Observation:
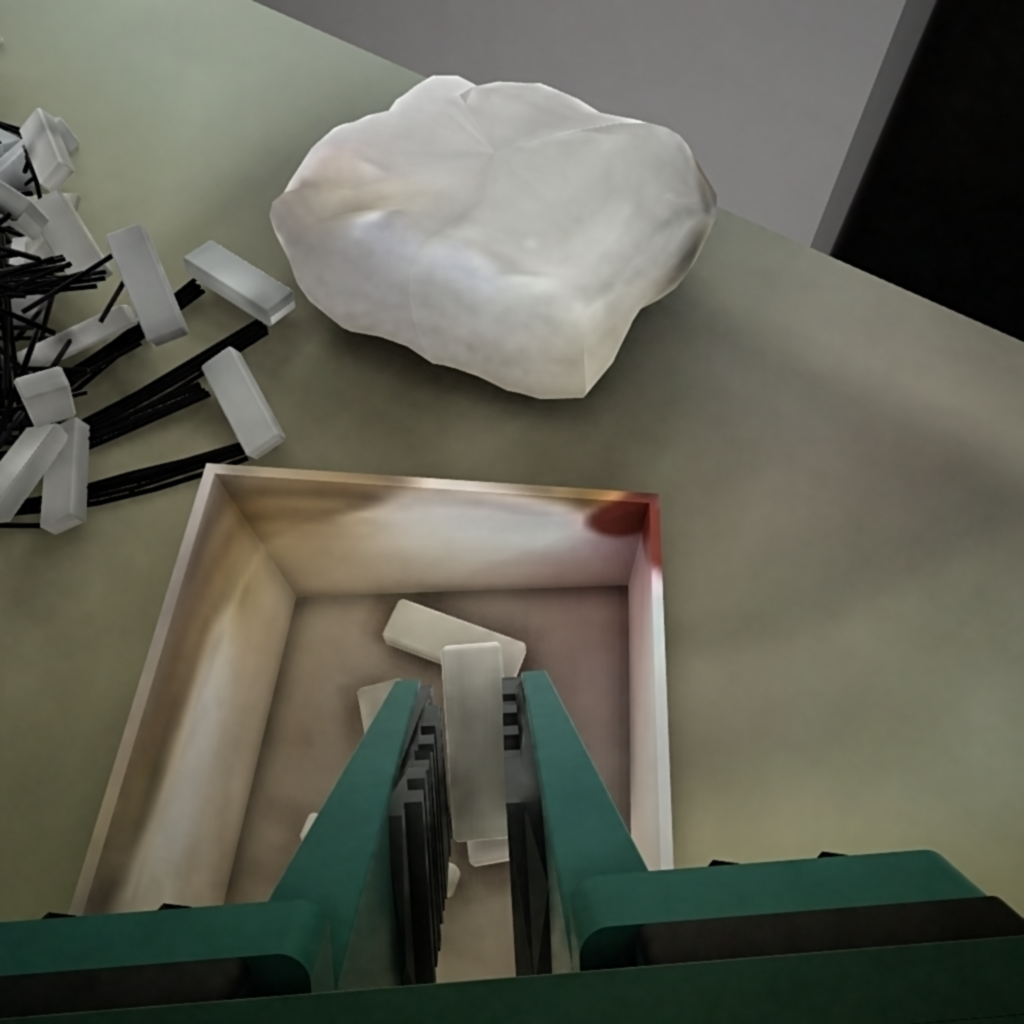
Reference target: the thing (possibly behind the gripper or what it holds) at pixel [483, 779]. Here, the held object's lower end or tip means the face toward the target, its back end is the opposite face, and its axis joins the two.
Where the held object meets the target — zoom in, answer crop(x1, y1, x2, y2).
crop(290, 580, 630, 920)
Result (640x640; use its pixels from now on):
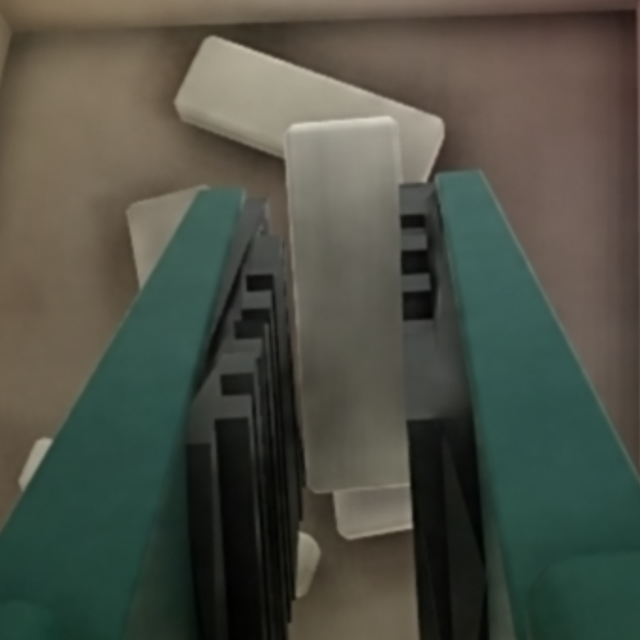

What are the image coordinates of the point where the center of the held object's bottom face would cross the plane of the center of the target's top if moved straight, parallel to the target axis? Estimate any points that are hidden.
(373, 366)

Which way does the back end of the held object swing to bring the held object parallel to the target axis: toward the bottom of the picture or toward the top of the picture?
Up

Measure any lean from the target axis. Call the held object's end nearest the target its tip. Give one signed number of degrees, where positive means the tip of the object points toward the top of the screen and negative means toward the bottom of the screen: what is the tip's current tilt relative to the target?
22

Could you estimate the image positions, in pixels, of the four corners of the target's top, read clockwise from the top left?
(301, 241), (390, 227), (434, 520), (337, 537)

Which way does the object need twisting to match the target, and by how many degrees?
Counterclockwise, 5°

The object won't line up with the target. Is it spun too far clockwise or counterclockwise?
It's spun 5° too far clockwise.

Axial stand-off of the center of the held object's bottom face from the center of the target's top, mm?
Unclear when looking along the axis: probably 31 to 50 mm. A look from the side would settle it.

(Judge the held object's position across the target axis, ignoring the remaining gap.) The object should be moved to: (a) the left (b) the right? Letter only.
a

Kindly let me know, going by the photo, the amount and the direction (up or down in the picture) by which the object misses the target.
Up, 1 mm

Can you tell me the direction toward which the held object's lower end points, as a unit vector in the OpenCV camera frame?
[-0.01, 0.12, 0.99]

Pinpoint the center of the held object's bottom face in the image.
(354, 294)

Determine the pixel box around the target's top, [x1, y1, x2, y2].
[301, 227, 434, 537]

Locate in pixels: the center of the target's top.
(365, 375)

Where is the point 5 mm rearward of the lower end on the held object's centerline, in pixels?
(353, 303)
